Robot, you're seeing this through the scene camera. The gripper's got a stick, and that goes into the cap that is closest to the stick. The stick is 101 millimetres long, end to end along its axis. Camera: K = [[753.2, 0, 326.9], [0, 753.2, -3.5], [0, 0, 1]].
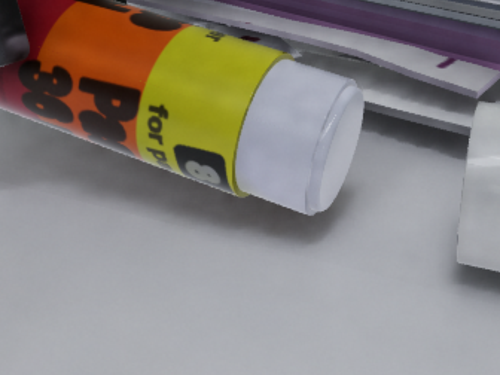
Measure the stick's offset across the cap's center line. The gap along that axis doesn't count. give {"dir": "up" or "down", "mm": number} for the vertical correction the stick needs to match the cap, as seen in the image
{"dir": "down", "mm": 1.5}
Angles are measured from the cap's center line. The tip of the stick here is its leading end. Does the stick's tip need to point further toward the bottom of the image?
No
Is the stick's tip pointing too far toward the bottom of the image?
Yes
